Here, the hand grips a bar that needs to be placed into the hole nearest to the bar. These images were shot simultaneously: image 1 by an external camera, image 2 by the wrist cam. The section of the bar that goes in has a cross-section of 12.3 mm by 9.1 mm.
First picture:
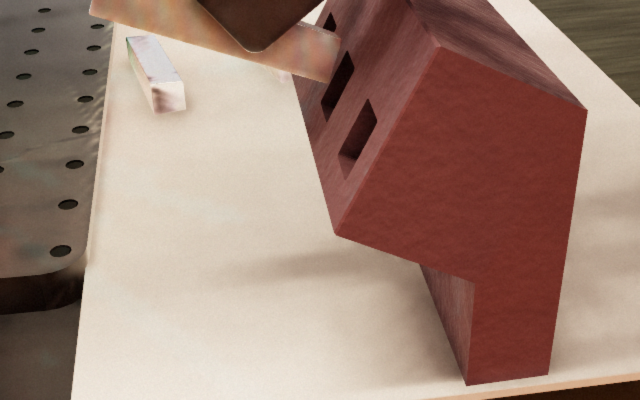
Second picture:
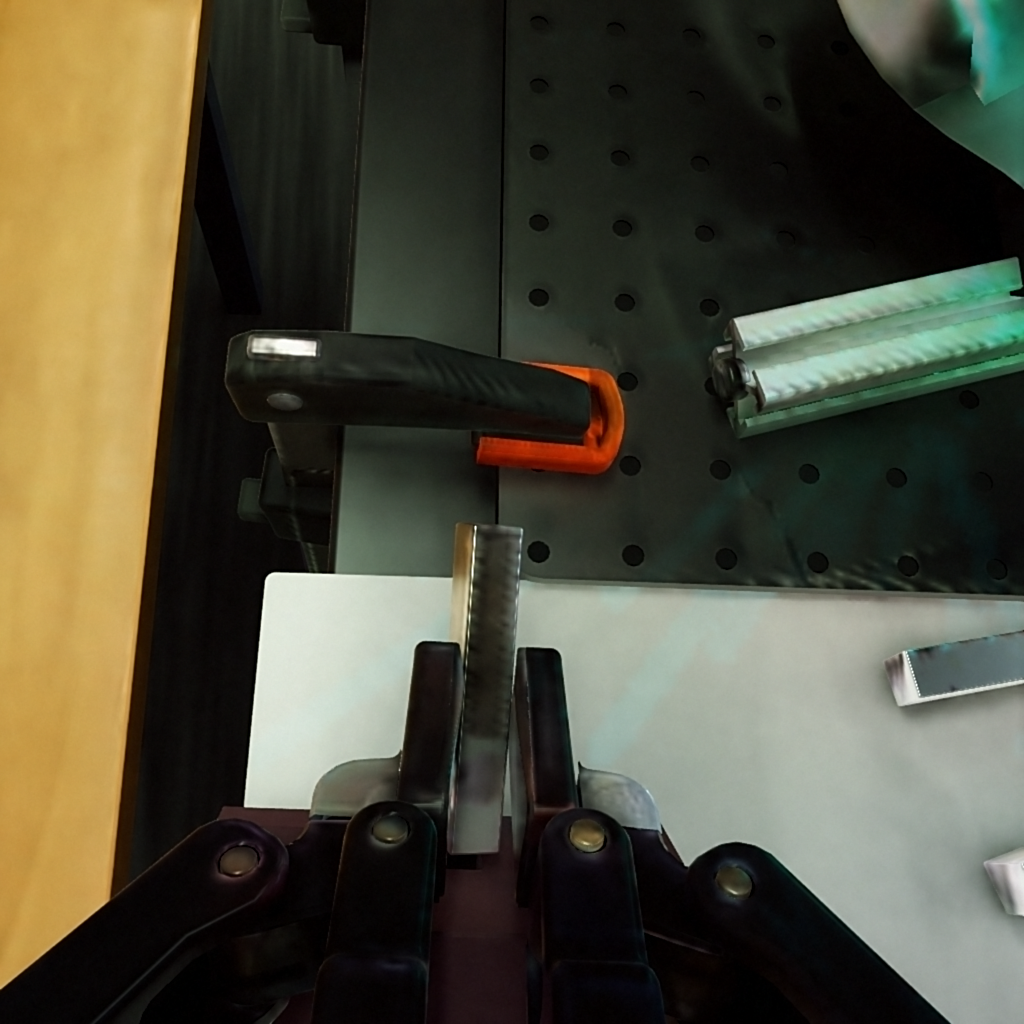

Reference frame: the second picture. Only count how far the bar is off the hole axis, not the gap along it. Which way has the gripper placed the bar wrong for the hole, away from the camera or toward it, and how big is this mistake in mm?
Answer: Toward the camera, 4.8 mm.
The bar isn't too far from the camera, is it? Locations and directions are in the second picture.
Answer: No, it isn't.
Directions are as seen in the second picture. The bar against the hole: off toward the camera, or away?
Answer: toward the camera
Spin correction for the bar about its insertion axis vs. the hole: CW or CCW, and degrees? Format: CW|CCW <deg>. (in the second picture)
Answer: CW 11
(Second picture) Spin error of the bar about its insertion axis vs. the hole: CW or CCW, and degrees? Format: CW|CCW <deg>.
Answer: CCW 11
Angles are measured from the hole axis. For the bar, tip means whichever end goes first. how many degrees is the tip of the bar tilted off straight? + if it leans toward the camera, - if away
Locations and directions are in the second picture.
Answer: +5°
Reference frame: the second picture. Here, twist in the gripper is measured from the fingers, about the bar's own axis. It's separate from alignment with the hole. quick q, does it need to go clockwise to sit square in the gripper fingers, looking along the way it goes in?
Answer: yes
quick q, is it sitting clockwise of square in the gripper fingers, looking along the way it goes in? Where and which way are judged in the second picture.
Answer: no
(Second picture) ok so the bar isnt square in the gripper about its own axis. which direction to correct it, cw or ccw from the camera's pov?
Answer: cw
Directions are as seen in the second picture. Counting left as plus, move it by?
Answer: 3.5 mm
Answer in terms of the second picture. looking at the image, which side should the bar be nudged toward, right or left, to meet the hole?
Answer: left
